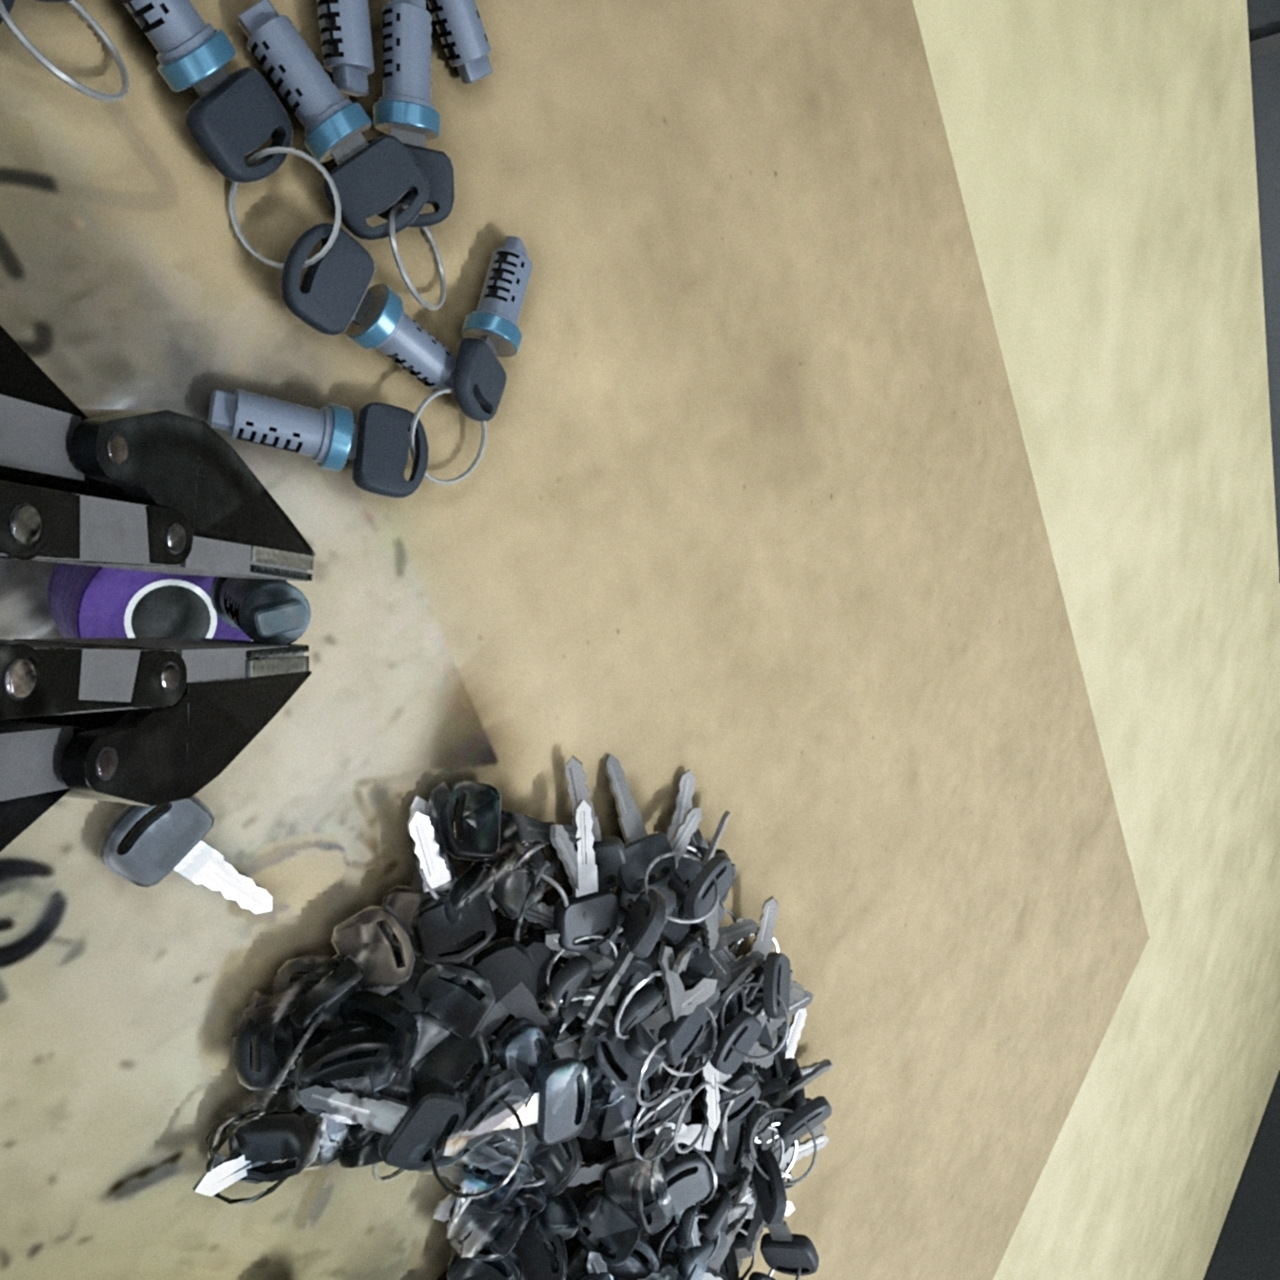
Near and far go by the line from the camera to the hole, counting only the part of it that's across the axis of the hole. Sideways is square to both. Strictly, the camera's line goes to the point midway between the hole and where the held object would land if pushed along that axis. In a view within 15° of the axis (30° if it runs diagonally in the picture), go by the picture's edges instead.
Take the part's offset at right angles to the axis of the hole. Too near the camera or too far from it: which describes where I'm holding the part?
Too far from it.
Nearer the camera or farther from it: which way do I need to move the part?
Nearer the camera.
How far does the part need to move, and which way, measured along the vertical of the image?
12.1 mm toward the bottom
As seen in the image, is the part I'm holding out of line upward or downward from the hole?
upward
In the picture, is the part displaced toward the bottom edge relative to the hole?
No
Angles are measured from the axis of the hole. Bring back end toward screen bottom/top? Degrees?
Toward screen top, 4°
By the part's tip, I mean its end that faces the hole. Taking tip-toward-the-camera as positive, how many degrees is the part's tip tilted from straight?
-5 degrees
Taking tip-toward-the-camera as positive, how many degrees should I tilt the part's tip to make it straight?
5 degrees
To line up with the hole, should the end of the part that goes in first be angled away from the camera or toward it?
toward
